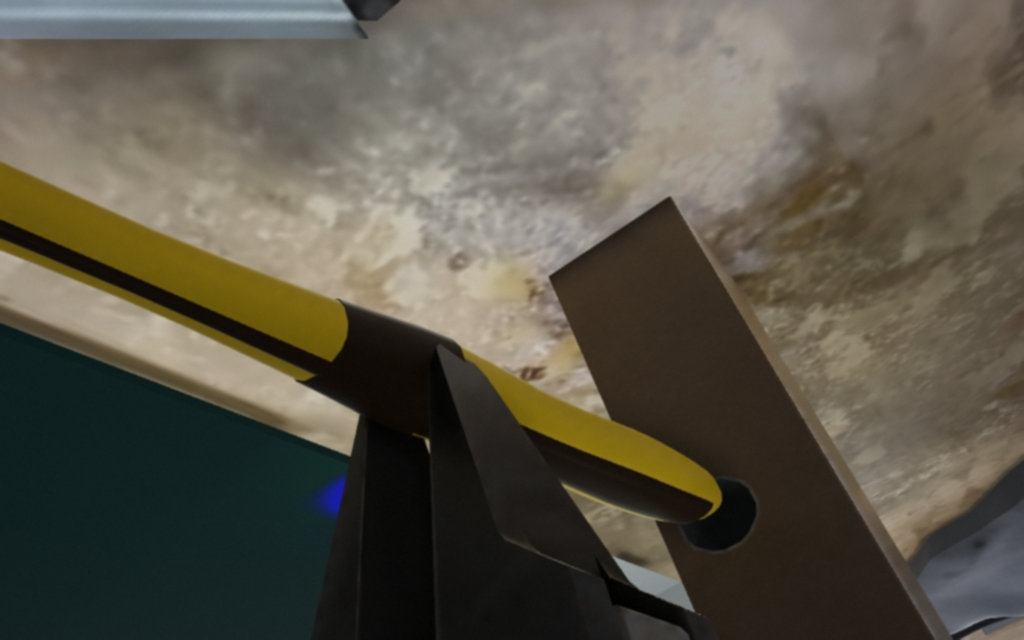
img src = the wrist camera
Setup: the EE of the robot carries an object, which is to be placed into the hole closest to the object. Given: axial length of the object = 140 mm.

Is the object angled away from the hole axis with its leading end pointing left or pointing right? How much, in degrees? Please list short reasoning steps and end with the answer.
Leading end at [708, 504]
50 mm back along its center line: [512, 422]
If it were straight, that would be at [557, 400]
The difference has a component of 48.3 px left
At about 7.53 px/mm, that's 48.3 / 7.53 = 6.4 mm
Its back end leans asin(6.4 / 50) = 7° that way, so its leading end points right
Answer: Right, 7°
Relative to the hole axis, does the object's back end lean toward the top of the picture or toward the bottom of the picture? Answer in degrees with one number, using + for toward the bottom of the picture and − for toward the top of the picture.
+1
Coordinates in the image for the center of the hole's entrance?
[717, 514]
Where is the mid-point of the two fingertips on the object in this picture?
[416, 361]
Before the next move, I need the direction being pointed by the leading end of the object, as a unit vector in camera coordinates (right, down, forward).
[0.62, 0.34, 0.70]
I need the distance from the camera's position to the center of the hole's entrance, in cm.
15.3 cm
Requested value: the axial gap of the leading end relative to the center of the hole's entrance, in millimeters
5.4 mm
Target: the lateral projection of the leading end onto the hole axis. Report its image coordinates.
[706, 506]
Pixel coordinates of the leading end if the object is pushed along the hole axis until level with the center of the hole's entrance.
[719, 512]
